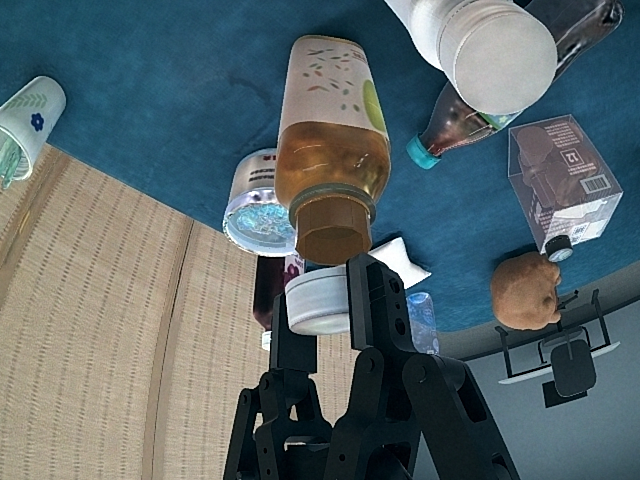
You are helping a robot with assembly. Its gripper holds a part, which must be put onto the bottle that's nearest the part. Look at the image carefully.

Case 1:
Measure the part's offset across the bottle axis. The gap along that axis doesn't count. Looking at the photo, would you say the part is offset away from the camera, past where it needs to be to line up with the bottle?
Yes
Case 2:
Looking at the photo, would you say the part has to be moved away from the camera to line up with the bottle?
No
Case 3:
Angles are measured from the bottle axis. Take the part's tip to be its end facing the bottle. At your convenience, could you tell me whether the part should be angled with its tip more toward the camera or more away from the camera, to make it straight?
Away
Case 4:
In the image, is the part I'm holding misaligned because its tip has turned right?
No
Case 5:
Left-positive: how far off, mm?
2 mm
